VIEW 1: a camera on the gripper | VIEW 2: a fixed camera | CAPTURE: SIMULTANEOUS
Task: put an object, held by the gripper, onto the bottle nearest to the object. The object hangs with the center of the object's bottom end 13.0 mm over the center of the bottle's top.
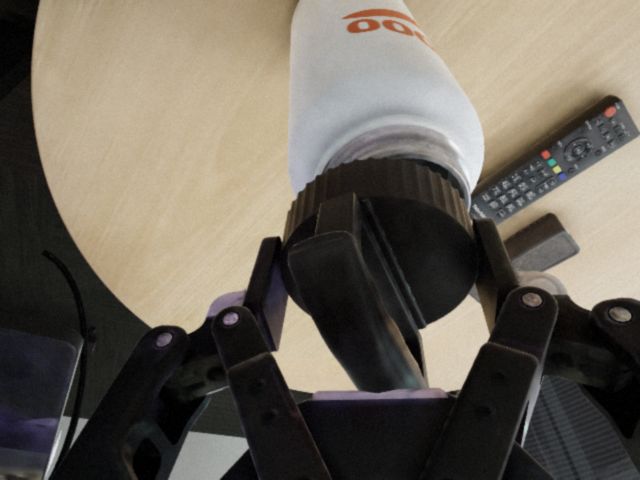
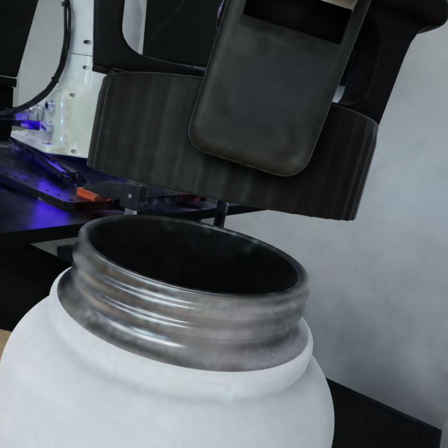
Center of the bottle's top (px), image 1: x=398, y=215
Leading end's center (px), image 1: x=375, y=235
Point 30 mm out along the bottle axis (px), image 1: x=413, y=268
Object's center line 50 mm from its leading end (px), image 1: x=380, y=346
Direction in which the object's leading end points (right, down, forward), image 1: [0.06, -0.67, 0.74]
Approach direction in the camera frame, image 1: [-0.04, -0.66, 0.75]
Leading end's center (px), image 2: x=217, y=190
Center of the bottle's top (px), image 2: x=194, y=246
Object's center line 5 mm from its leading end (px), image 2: x=221, y=171
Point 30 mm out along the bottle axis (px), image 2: x=220, y=123
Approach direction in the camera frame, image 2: [-0.17, 0.92, 0.35]
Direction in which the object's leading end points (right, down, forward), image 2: [-0.18, 0.95, 0.25]
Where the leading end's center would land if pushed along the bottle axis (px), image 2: x=206, y=237
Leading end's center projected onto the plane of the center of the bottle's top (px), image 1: x=371, y=213
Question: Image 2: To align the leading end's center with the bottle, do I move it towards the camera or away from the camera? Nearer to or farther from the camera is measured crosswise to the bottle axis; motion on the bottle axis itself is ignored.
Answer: Towards
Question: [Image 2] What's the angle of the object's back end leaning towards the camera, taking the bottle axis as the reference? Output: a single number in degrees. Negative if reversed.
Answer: -6
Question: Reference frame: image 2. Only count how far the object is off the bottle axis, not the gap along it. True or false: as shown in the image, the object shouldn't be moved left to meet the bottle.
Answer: False
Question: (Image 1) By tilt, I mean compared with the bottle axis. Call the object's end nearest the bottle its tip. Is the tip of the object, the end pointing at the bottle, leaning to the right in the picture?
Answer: Yes
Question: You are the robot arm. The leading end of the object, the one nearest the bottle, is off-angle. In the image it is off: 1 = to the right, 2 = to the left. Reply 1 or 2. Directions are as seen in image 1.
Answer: 1
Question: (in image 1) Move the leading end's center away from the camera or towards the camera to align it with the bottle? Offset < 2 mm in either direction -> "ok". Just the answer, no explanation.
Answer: Away
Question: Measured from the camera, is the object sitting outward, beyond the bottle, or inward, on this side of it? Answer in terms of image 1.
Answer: Inward
